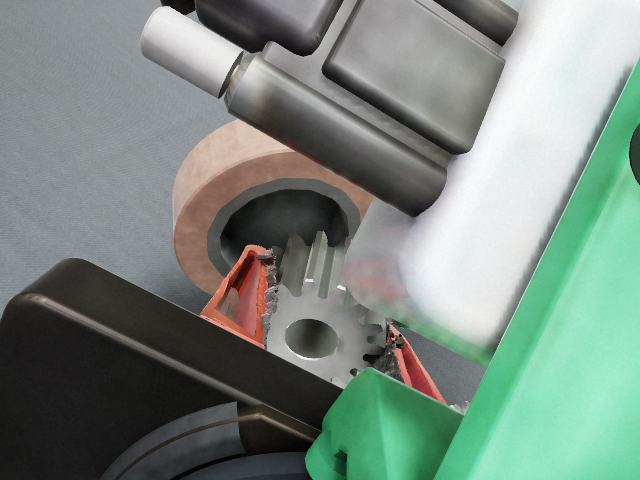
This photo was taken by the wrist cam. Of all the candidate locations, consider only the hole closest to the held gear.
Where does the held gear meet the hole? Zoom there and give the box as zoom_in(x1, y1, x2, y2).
zoom_in(150, 80, 440, 370)
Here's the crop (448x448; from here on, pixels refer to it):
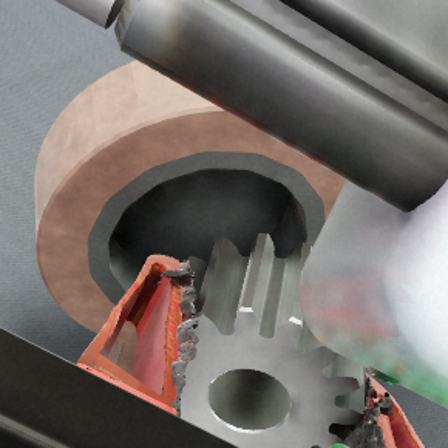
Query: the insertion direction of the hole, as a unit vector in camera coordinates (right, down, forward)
[-0.21, -0.70, 0.69]
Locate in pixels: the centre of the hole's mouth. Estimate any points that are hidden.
(210, 246)
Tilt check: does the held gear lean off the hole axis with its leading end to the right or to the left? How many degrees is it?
right, 17°
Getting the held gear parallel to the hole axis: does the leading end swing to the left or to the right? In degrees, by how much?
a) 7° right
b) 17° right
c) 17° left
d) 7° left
c
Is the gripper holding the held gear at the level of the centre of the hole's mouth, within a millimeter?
no
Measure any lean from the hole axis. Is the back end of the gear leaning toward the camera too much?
Yes
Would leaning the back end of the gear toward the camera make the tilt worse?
Yes
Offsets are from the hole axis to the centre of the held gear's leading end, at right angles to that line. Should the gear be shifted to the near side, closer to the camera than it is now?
Yes
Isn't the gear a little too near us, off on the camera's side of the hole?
No
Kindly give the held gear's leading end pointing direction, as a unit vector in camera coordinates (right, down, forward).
[0.12, -0.53, 0.84]
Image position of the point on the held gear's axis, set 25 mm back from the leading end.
(248, 401)
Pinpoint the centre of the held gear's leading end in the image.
(264, 318)
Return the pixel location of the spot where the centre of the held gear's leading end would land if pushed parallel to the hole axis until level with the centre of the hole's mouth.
(245, 251)
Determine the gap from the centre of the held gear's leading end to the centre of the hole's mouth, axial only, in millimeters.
20.2 mm
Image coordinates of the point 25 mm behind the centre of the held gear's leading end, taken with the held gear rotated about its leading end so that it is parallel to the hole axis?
(292, 418)
